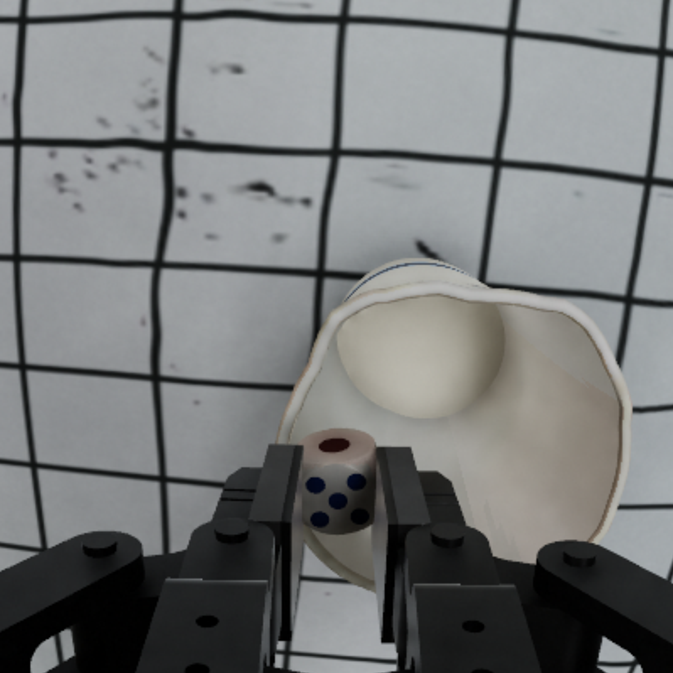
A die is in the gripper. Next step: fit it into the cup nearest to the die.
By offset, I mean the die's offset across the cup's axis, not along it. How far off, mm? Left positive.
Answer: 26 mm
